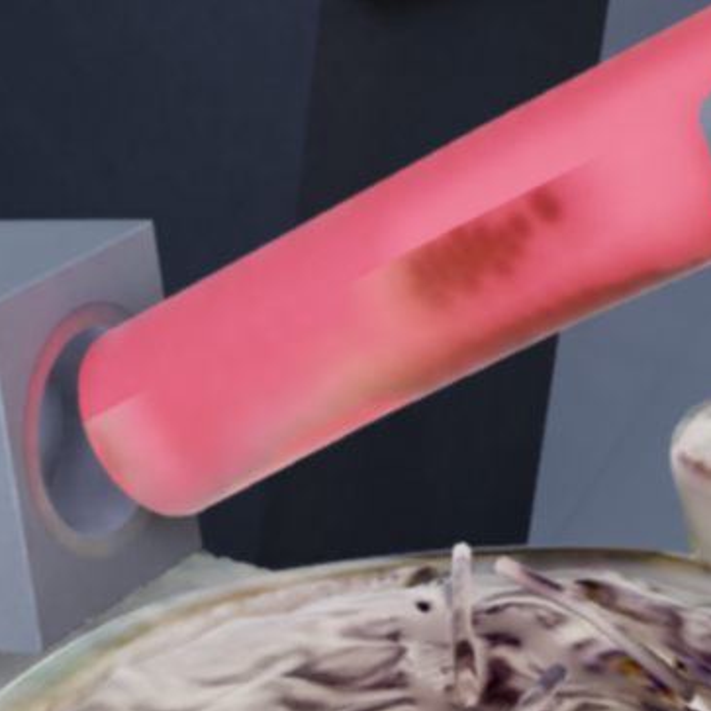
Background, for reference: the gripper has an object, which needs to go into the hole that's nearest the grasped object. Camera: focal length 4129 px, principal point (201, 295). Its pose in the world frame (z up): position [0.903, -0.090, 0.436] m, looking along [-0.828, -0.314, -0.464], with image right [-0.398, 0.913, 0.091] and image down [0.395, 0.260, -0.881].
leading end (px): (149, 424)
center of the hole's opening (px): (99, 432)
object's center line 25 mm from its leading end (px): (246, 373)
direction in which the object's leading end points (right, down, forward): [-0.70, 0.38, 0.61]
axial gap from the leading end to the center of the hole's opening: 8.7 mm
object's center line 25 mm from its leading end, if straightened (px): (267, 427)
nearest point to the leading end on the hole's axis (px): (139, 433)
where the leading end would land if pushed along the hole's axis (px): (109, 423)
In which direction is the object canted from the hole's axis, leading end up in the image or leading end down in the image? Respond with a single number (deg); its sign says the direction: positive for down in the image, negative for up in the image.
22
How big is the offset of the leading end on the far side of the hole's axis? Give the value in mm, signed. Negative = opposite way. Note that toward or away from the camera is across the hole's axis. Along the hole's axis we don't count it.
3.4
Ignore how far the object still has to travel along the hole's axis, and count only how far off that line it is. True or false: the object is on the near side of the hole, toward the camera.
False
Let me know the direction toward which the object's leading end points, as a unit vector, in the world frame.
[-0.07, -0.73, -0.68]
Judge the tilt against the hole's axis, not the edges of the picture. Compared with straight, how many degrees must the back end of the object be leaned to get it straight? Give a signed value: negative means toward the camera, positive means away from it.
+10°
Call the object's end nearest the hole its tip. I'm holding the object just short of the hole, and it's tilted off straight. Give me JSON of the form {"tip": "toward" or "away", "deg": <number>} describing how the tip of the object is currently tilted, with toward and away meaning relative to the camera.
{"tip": "away", "deg": 10}
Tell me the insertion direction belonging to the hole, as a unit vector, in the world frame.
[-0.11, -0.94, -0.32]
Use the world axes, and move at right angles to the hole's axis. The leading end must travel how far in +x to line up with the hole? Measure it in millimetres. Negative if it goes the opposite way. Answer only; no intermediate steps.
3.8
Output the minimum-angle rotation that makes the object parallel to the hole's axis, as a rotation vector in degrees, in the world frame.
[-24, 3, -1]
